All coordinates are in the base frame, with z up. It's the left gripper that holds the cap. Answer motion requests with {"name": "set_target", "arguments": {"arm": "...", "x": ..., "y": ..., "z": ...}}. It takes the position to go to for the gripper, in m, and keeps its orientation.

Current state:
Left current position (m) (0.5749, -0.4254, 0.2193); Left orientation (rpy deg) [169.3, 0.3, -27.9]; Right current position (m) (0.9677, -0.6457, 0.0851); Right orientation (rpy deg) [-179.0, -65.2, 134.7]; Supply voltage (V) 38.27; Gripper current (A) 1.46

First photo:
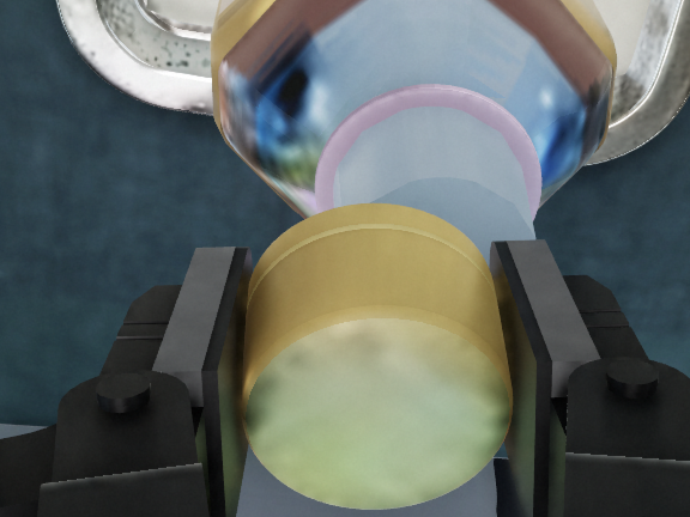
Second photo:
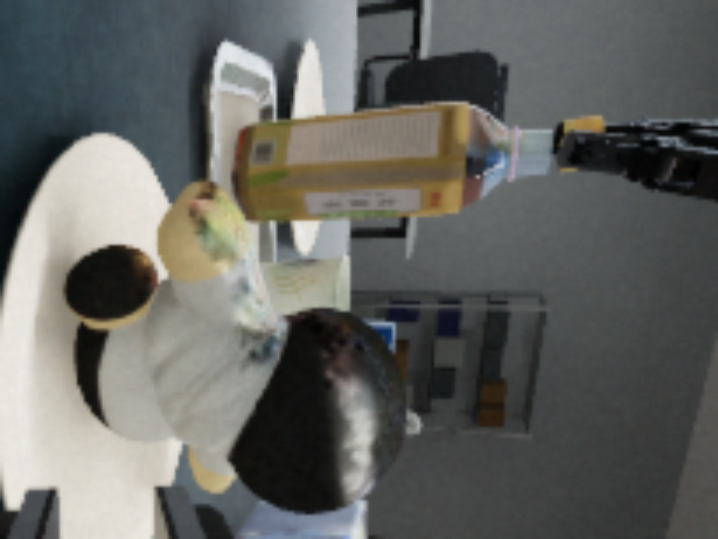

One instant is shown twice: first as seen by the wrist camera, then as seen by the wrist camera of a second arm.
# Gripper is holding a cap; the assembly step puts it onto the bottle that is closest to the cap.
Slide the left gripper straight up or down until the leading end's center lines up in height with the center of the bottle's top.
{"name": "set_target", "arguments": {"arm": "left", "x": 0.5749, "y": -0.4254, "z": 0.2116}}
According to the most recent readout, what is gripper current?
1.46 A
